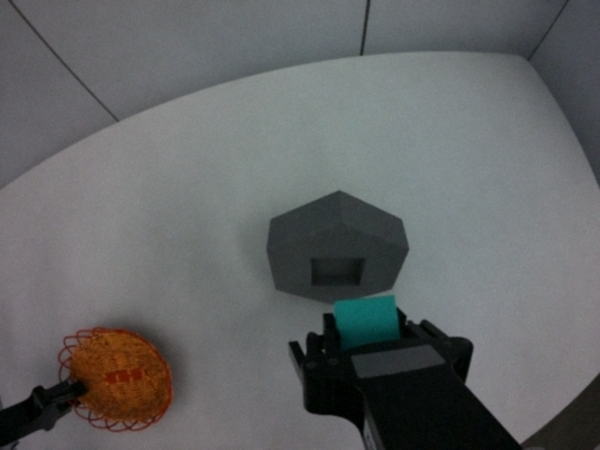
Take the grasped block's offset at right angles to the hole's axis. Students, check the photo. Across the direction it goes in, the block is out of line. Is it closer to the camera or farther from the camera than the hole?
Closer
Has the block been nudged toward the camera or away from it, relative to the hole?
Toward it
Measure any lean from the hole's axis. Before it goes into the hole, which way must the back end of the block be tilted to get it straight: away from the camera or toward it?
The back end must be tilted 13° toward the camera.
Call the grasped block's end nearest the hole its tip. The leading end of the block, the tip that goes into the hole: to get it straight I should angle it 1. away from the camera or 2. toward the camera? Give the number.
1
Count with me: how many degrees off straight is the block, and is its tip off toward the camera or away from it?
13 degrees, toward the camera.
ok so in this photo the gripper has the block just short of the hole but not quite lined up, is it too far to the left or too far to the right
too far to the right
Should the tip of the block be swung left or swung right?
It should be swung right.
